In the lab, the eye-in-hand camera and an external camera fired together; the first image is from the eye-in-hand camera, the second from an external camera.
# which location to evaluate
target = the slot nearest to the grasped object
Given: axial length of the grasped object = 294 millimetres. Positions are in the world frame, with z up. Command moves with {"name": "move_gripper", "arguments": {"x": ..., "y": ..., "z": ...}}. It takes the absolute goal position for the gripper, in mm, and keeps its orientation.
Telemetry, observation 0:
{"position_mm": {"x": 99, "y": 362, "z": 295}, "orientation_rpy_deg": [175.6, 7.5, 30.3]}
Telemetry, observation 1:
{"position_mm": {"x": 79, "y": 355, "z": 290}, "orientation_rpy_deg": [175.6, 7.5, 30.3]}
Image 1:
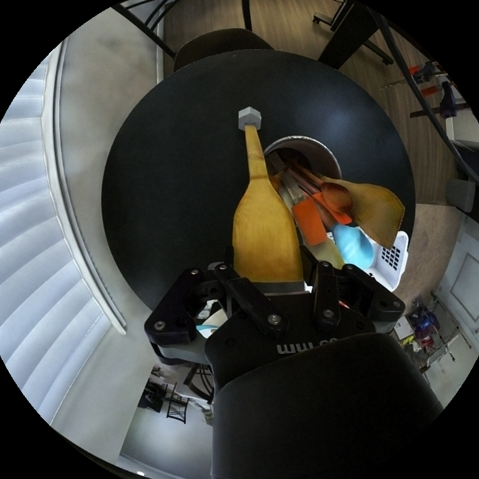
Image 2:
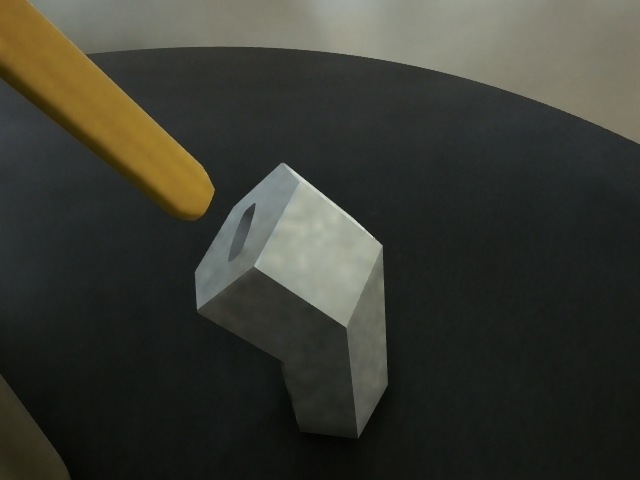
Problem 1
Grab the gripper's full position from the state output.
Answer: {"x": 79, "y": 355, "z": 290}
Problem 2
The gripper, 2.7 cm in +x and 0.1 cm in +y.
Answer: {"name": "move_gripper", "arguments": {"x": 106, "y": 356, "z": 290}}
